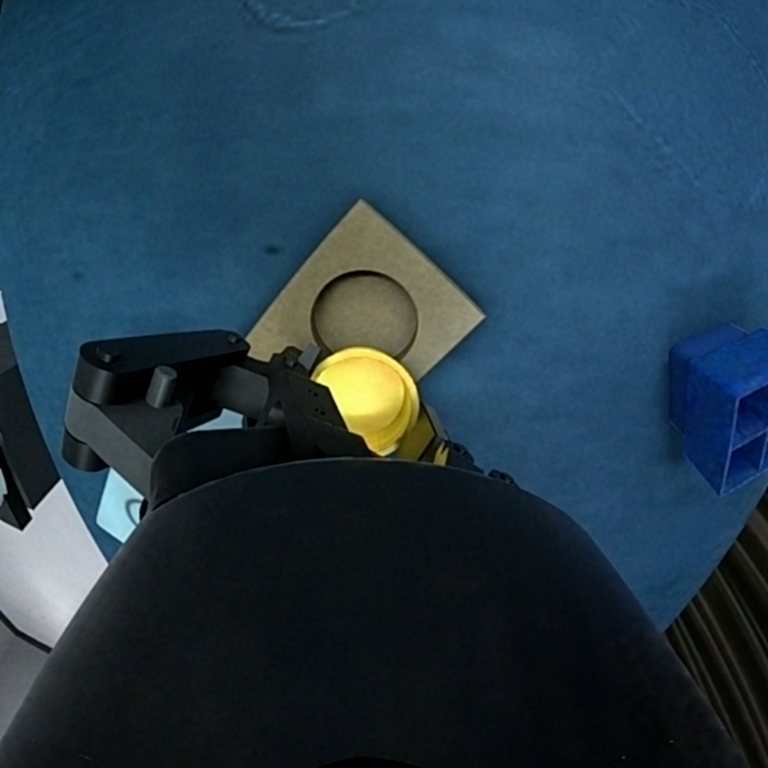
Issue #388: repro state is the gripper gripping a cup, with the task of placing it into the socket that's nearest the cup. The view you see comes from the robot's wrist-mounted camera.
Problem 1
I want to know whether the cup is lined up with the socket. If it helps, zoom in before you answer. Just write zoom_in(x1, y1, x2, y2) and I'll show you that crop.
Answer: zoom_in(220, 200, 520, 500)
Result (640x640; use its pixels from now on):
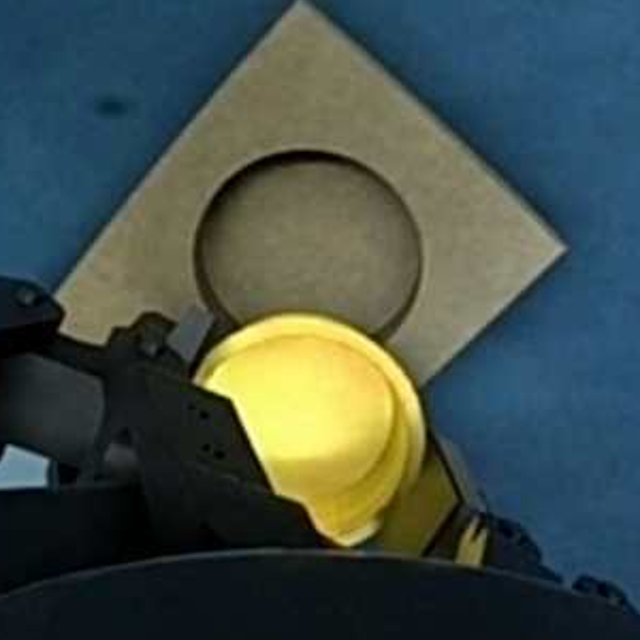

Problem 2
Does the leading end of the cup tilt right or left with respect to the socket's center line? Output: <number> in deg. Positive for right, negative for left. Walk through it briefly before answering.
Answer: Leading end at (299, 411)
10 mm back along its center line: (298, 428)
If it were straight, that would be at (294, 435)
The difference has a component of 2.2 px right
At about 5.15 px/mm, that's 2.2 / 5.15 = 0.4 mm
Its rear end leans asin(0.4 / 10) = 2° that way, so its leading end points left
=> -2

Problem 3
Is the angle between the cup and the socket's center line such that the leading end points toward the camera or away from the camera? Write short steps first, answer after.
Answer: Leading end at (299, 411)
10 mm back along its center line: (298, 428)
If it were straight, that would be at (294, 435)
The difference has a component of 7.1 px toward the camera
At about 4.5 px/mm, that's 7.1 / 4.5 = 1.6 mm
Its rear end leans asin(1.6 / 10) = 9° that way, so its leading end points away from the camera
=> Away

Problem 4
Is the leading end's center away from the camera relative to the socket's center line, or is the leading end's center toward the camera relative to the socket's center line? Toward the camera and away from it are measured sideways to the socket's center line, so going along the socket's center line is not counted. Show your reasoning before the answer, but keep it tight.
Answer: Leading end at (299, 411), socket at (306, 263)
Gap along the axis ≈ 7.8 mm
Pushed straight in, it lands at (302, 394)
Its miss has a component of 129.1 px away from the camera
Scale that way ≈ 4.49 px/mm
Offset = 129.1 / 4.49 = 28.8 mm
=> Away
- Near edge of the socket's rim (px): (331, 151)
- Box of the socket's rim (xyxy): [192, 148, 423, 369]
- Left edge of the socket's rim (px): (193, 239)
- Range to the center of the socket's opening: 17.1 cm
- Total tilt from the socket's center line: 9°
